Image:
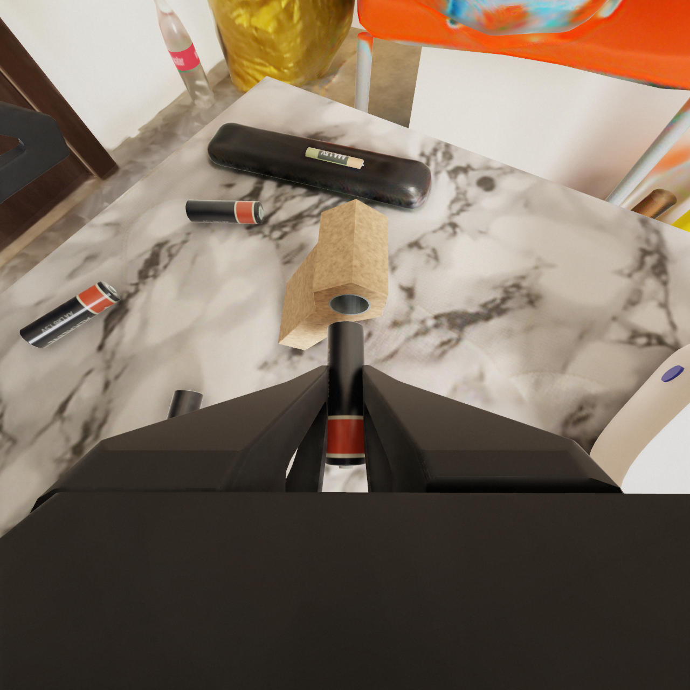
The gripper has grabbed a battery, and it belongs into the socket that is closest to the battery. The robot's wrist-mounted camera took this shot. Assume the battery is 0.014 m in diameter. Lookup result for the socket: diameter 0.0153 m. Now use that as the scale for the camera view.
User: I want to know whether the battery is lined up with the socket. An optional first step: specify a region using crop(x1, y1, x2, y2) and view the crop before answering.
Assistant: crop(190, 270, 450, 530)
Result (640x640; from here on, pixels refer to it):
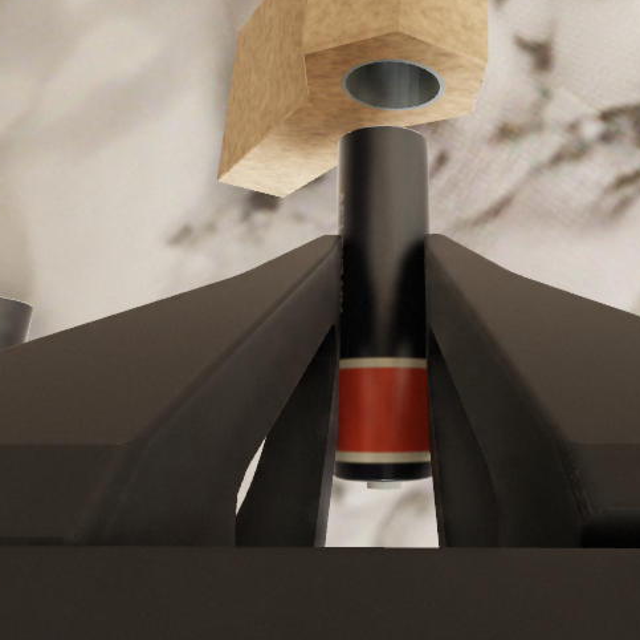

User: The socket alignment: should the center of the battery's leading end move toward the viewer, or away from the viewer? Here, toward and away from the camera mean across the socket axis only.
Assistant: away

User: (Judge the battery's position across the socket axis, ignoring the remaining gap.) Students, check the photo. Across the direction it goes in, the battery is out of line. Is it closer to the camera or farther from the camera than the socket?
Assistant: Closer

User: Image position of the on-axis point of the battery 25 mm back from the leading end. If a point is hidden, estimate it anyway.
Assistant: [383, 301]

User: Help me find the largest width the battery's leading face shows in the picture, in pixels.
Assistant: 90 px

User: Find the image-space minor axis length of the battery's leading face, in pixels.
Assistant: 32 px

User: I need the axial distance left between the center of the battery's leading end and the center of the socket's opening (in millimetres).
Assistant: 10.2 mm

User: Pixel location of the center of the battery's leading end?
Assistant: [382, 140]

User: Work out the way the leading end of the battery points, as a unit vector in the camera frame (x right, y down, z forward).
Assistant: [0.00, -0.95, 0.30]

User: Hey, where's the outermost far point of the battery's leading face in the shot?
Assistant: [382, 156]

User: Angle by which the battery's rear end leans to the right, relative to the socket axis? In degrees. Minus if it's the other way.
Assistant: 3

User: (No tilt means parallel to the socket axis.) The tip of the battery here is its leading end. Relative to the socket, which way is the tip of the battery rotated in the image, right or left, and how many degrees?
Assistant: Left, 3 degrees

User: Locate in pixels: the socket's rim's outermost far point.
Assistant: [391, 108]

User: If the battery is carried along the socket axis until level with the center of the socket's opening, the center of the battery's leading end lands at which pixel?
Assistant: [386, 83]

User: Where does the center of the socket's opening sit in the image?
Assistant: [392, 86]

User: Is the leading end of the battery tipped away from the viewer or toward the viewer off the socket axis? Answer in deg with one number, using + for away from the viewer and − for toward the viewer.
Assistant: -4

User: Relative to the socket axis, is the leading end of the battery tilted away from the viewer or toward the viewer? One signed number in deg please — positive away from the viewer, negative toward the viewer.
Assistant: -4
